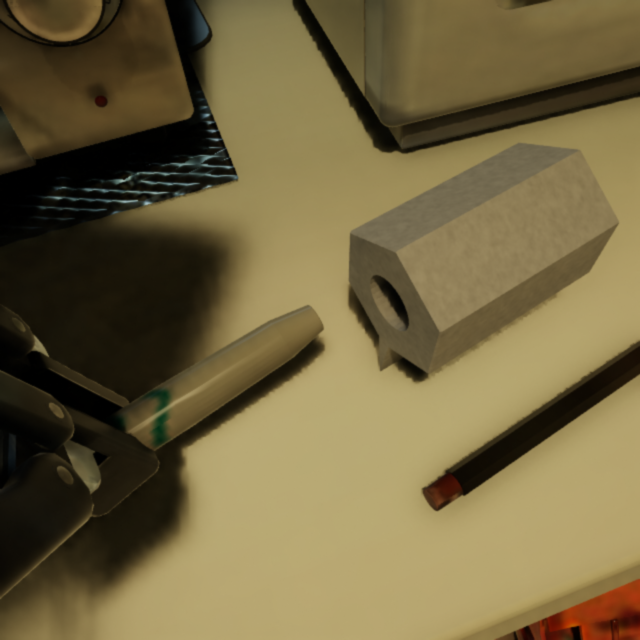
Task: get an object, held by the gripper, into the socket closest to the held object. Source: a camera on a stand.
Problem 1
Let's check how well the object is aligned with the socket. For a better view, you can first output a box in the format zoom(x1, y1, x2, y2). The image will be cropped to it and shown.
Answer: zoom(110, 160, 450, 500)
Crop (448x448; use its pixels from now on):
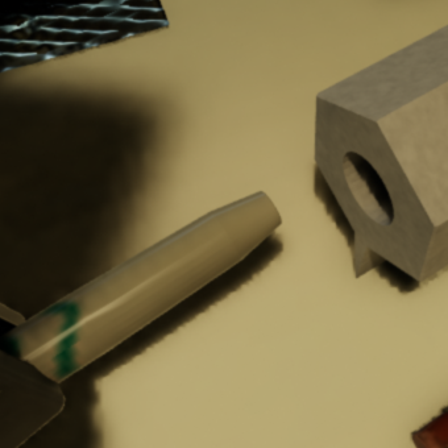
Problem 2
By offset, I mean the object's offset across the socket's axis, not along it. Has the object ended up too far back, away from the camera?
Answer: Yes
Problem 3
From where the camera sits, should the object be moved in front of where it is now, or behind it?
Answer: in front
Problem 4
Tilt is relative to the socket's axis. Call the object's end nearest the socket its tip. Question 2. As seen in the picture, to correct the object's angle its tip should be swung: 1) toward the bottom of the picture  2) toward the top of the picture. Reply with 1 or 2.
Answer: 1
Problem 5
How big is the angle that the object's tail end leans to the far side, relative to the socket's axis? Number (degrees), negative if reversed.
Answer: 5
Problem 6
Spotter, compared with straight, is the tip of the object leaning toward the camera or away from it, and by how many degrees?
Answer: Toward the camera, 5°
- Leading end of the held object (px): [271, 206]
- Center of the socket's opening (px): [367, 189]
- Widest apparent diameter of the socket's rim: 83 px
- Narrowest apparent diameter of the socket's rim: 33 px
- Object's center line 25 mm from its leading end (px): [172, 269]
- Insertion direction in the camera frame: [0.84, -0.47, 0.28]
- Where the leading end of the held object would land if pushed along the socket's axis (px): [338, 169]
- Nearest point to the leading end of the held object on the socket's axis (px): [298, 229]
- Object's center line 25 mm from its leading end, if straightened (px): [170, 264]
